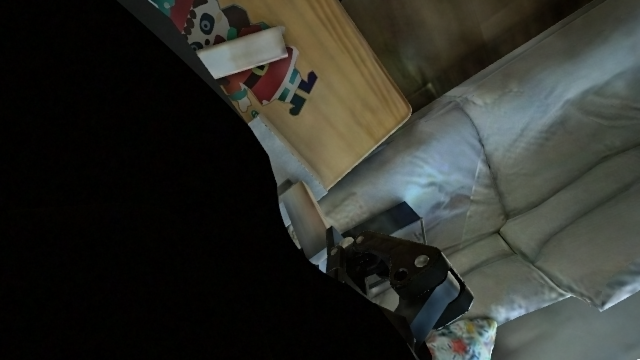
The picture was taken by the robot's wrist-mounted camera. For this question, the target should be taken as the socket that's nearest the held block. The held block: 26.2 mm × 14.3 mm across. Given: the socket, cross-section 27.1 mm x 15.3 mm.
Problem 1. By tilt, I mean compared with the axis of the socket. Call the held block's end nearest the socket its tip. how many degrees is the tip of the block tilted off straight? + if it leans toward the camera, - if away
+21°
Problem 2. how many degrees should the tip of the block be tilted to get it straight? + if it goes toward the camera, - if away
-21°
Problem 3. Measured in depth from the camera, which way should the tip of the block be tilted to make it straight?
Away from the camera
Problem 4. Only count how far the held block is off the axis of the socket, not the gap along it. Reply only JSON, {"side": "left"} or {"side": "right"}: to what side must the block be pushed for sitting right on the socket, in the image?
{"side": "left"}
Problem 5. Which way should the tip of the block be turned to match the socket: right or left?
Right
